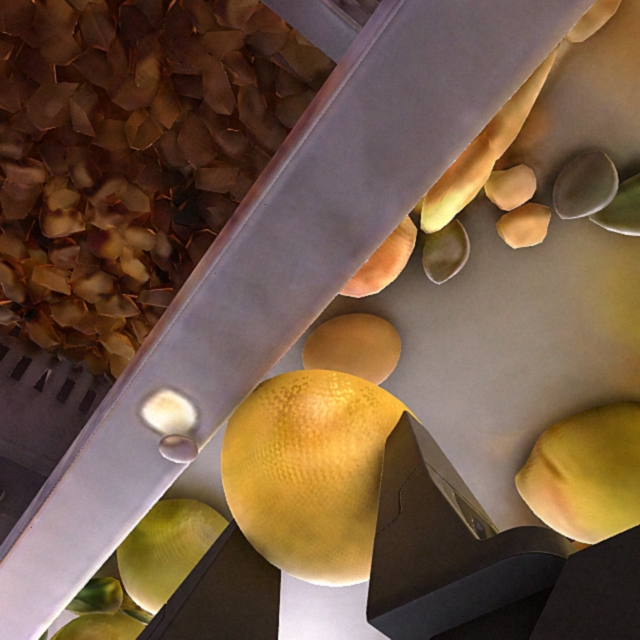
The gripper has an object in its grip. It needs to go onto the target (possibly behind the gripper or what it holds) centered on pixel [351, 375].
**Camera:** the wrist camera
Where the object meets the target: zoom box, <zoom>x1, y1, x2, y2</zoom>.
<zoom>120, 290, 450, 620</zoom>
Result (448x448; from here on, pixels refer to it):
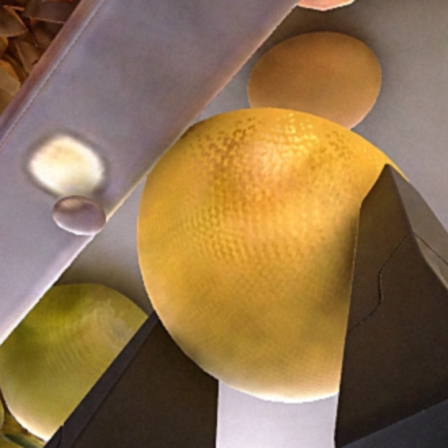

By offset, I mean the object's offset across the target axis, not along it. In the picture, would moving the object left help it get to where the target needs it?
No

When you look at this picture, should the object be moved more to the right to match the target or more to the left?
right

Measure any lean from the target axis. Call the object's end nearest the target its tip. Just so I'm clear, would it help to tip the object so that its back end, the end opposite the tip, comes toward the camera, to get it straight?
No

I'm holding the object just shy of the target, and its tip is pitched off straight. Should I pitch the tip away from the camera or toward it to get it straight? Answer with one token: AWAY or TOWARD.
TOWARD

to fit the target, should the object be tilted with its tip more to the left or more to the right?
left

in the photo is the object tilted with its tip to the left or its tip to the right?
right

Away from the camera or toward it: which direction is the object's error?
Away from the camera.

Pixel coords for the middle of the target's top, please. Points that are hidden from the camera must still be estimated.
[314, 115]

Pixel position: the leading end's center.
[280, 237]

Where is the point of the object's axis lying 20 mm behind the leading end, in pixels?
[269, 311]

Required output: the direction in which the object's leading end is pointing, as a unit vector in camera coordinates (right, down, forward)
[0.11, -0.46, 0.88]

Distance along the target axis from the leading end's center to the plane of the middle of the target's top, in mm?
34.7 mm

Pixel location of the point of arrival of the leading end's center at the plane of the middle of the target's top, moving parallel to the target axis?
[282, 127]

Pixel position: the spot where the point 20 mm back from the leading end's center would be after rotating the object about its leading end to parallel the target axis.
[278, 319]
